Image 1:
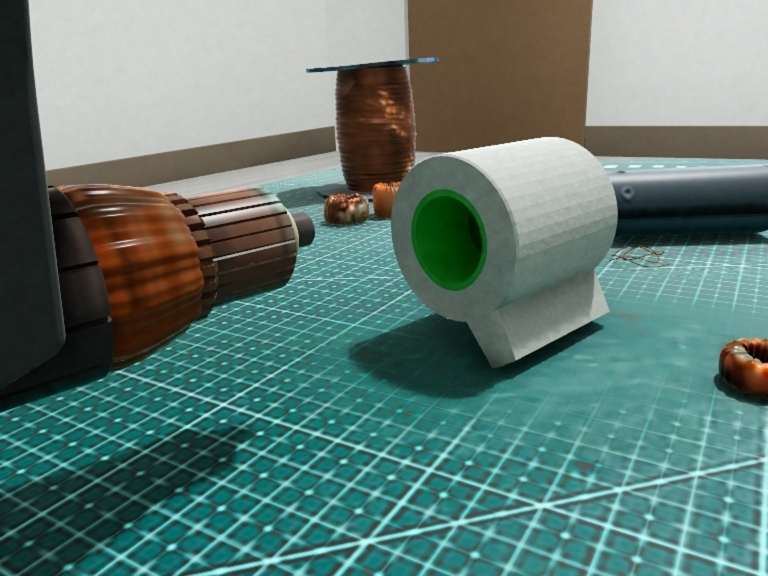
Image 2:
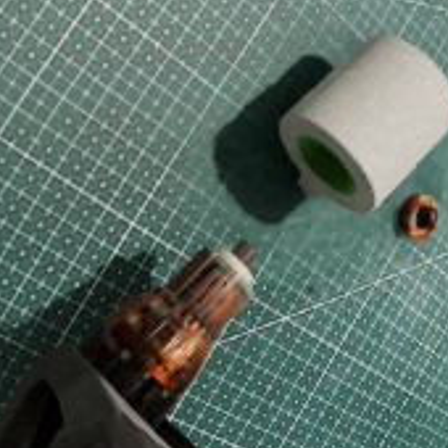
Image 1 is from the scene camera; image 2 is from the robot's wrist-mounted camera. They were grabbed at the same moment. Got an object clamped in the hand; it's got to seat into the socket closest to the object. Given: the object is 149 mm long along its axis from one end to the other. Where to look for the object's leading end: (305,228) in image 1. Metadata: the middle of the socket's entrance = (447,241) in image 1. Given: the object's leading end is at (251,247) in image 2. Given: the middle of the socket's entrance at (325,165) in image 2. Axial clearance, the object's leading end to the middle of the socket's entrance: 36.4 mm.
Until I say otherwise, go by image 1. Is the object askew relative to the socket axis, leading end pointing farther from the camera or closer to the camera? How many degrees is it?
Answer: farther, 1.7 deg
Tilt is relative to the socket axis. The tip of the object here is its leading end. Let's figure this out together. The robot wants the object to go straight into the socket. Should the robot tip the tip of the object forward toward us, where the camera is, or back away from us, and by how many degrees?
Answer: Forward toward us, 1.7 degrees.
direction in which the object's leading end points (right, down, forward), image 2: [0.69, -0.68, 0.24]
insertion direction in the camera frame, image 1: [0.74, -0.25, 0.62]
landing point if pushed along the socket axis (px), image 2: (338,160)
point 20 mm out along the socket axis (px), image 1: (383,259)
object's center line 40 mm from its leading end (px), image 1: (94,278)
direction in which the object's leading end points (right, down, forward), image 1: [0.72, -0.25, 0.64]
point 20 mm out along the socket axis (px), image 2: (280,210)
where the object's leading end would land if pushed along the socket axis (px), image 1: (435,198)
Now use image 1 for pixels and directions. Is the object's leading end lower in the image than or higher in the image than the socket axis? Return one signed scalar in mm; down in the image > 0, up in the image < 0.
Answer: -10.0
